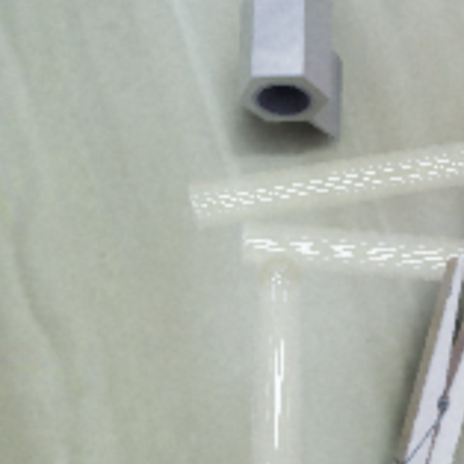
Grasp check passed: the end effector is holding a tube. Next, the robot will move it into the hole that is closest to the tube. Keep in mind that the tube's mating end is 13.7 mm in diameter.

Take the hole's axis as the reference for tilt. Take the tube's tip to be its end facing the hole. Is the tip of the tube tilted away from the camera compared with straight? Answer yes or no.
yes
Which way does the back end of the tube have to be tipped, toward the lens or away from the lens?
Away from the lens
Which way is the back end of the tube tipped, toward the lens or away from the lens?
Toward the lens
